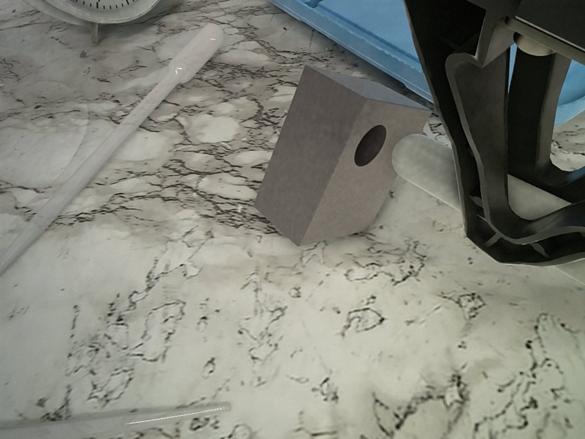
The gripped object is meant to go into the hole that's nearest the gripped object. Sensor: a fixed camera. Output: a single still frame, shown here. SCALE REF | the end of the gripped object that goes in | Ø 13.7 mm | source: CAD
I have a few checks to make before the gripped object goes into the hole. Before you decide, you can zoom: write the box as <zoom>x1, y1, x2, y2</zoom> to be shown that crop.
<zoom>350, 10, 580, 240</zoom>
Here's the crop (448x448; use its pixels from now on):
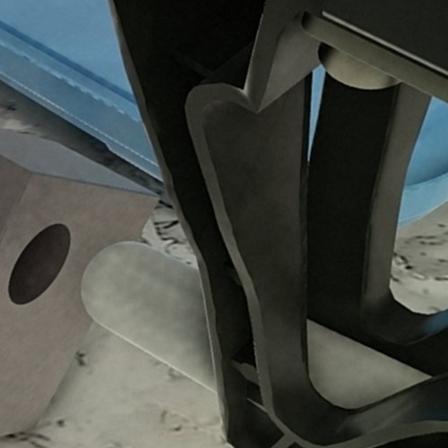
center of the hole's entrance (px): x=39, y=265
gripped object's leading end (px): x=91, y=268
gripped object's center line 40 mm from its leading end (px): x=339, y=398
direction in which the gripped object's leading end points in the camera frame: [-0.67, -0.52, 0.54]
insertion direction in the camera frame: [-0.65, -0.56, 0.51]

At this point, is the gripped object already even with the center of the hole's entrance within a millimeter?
no
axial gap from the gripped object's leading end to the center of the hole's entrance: 9.0 mm
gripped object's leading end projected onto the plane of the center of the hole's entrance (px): x=48, y=242

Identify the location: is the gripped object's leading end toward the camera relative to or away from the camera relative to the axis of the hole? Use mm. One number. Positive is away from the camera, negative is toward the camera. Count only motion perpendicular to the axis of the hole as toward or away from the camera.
-1.9

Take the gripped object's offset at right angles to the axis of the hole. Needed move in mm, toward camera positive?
-1.9 mm

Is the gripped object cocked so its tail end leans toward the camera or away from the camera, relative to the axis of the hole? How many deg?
toward, 1.0°

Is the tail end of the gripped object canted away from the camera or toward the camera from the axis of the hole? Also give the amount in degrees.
toward, 1.0°

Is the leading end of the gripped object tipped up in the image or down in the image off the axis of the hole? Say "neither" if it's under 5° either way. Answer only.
neither

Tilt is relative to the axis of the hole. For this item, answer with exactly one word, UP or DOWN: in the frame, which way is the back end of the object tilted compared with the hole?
UP

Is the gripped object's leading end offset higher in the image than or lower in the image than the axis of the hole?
higher
